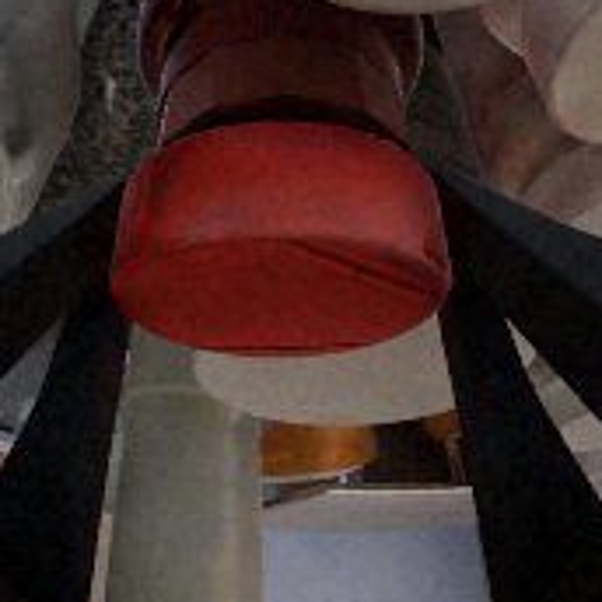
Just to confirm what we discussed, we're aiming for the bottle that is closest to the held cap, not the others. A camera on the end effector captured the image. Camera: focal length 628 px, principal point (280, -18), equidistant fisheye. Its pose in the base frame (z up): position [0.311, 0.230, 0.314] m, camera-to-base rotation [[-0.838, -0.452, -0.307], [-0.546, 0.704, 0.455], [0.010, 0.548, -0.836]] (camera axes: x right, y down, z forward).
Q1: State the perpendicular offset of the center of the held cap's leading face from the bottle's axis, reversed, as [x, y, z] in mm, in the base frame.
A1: [-0.5, -0.3, 0.0]
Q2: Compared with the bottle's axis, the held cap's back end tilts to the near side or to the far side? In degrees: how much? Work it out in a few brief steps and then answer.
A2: Leading end at (280, 213)
10 mm back along its center line: (281, 273)
If it were straight, that would be at (281, 270)
The difference has a component of 3.3 px to the far side
At about 3.49 px/mm, that's 3.3 / 3.49 = 0.9 mm
Its back end leans asin(0.9 / 10) = 5° that way, so its leading end points to the near side
So: 5° to the far side
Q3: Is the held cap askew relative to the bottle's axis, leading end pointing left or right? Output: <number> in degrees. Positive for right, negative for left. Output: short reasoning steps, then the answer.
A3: Leading end at (280, 213)
10 mm back along its center line: (281, 273)
If it were straight, that would be at (281, 270)
The difference has a component of 0.1 px left
At about 7.15 px/mm, that's 0.1 / 7.15 = 0.0 mm
Its back end leans asin(0.0 / 10) = 0° that way
So: 0
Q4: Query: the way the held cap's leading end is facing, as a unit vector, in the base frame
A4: [0.05, -0.08, -1.00]
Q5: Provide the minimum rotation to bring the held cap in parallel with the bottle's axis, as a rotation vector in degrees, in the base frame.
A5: [5, 3, 0]
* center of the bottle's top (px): (283, 190)
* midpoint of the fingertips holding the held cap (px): (279, 212)
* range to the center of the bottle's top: 9.9 cm
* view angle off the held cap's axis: 60°
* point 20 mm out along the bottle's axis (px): (285, 303)
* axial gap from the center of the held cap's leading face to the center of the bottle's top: 4.6 mm
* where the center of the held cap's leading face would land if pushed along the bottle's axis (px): (279, 190)
